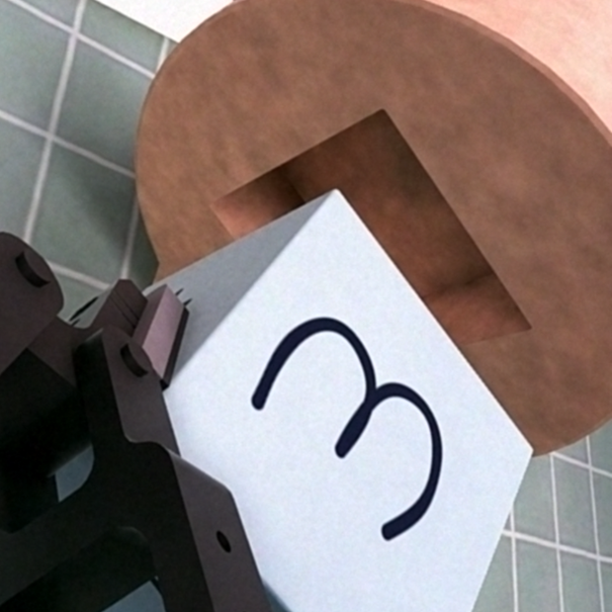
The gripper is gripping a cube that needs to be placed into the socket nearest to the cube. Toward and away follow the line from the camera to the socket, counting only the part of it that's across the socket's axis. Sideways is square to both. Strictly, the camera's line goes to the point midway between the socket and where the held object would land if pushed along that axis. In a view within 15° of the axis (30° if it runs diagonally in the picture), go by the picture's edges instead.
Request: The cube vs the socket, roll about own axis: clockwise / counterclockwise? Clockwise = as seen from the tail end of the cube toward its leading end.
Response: counterclockwise
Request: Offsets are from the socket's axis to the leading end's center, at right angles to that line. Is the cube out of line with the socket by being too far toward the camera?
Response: Yes
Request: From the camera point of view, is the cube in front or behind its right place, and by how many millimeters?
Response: In front, 12.9 mm
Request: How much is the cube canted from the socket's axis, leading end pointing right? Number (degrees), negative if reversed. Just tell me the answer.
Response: -0.4
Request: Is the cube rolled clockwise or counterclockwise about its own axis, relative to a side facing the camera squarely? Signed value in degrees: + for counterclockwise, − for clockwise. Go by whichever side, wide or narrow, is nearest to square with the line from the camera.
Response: -25.8
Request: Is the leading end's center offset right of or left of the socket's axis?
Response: right
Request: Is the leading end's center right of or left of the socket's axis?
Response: right
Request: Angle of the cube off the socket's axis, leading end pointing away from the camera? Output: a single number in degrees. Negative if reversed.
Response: -0.4
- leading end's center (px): (319, 359)
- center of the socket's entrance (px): (356, 261)
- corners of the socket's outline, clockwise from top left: (208, 204), (383, 107), (533, 328), (336, 376)
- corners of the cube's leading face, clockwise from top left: (146, 287), (337, 186), (535, 449), (306, 482)
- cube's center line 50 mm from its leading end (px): (202, 529)
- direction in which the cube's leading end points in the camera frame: [0.52, -0.56, 0.64]
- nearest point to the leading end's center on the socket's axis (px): (275, 369)
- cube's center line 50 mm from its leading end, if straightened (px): (201, 527)
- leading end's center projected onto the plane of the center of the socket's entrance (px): (398, 247)
